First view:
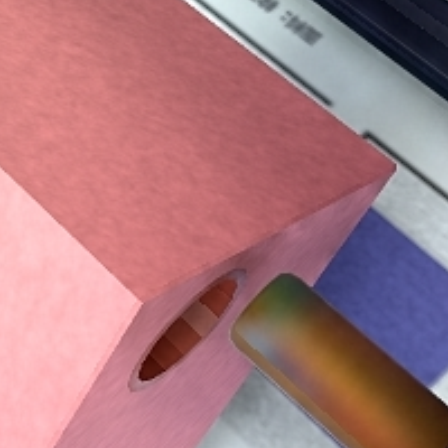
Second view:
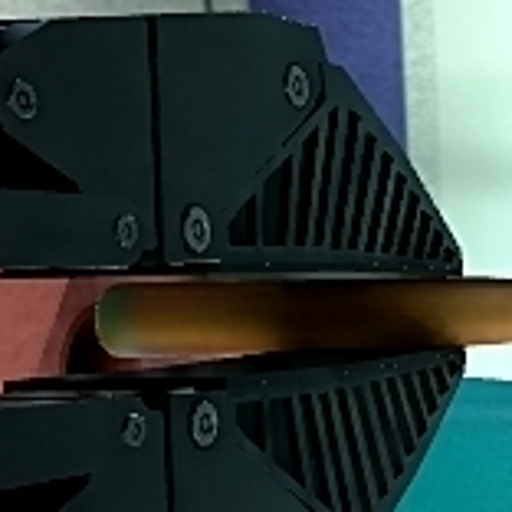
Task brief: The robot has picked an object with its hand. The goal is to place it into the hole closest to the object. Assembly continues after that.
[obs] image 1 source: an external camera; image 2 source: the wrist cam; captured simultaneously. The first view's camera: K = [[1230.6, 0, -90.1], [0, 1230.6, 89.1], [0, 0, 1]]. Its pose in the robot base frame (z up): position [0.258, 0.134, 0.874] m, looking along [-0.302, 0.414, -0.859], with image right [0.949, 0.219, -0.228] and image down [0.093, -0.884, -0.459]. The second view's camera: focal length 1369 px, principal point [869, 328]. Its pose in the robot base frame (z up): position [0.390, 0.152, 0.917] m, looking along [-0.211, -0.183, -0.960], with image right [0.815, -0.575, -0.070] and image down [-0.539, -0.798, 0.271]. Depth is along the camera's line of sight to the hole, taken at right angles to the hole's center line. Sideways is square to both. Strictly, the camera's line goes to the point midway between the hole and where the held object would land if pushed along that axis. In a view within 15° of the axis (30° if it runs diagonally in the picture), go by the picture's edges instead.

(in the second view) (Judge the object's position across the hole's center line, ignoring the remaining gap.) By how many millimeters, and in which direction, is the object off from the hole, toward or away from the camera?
3.7 mm toward the camera

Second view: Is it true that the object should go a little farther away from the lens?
Yes

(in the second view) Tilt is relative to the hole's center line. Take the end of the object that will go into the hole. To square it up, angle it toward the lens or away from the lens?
Away from the lens

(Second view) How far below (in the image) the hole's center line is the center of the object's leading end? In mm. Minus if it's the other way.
-7.0
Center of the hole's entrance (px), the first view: [188, 330]
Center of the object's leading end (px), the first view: [254, 300]
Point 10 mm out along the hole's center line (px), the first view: [252, 391]
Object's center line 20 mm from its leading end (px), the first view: [393, 425]
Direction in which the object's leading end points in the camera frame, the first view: [-0.68, -0.63, 0.37]
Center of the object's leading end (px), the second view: [109, 320]
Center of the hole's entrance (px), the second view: [101, 366]
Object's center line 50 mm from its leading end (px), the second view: [448, 312]
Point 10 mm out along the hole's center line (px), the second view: [165, 369]
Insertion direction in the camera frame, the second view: [-1.00, -0.05, 0.06]
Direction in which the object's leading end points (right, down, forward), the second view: [-1.00, 0.02, -0.05]
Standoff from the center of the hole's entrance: 3.1 mm
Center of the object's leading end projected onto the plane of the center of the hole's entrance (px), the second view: [89, 319]
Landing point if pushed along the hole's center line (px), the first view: [234, 283]
